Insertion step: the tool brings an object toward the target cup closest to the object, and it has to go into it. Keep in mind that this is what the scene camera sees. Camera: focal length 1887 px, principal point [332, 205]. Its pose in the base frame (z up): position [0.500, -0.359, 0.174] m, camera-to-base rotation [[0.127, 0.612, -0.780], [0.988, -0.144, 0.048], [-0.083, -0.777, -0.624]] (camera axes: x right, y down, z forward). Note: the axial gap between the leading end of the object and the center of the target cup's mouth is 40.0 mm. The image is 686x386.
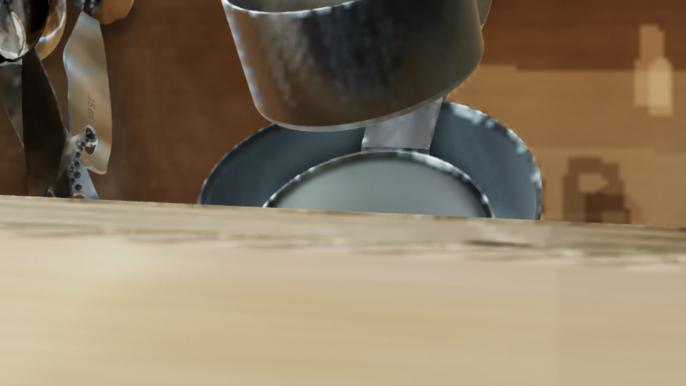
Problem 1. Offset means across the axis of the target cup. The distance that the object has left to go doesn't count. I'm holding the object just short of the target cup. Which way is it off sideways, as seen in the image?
Right.
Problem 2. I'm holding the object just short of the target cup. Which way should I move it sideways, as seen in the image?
Left.
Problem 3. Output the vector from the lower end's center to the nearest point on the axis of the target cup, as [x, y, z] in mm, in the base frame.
[-6.2, -0.8, 0.0]
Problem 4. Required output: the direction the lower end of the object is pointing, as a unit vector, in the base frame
[0.19, 0.12, -0.97]
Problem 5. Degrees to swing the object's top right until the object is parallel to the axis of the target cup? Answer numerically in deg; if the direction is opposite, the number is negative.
8
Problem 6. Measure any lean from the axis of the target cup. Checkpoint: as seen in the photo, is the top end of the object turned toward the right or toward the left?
left
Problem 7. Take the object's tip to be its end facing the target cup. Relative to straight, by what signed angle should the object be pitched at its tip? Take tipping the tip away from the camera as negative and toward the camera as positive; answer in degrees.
-10°
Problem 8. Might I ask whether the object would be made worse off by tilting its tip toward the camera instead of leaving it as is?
Yes
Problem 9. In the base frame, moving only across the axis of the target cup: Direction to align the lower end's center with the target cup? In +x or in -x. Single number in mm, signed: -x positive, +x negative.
6.2
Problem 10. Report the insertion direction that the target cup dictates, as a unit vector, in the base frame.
[0.00, 0.00, -1.00]
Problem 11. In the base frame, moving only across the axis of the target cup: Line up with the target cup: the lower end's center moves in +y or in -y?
-y
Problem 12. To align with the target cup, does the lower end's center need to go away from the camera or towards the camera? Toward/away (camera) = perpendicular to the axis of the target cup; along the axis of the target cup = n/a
away
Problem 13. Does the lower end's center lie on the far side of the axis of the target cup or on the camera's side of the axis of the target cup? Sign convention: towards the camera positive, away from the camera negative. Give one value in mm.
6.1
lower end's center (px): [368, 79]
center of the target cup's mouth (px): [373, 201]
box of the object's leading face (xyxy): [255, 27, 480, 135]
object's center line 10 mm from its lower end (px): [358, 39]
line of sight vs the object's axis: 66°
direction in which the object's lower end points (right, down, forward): [0.23, 0.86, 0.47]
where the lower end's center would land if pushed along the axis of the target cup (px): [380, 217]
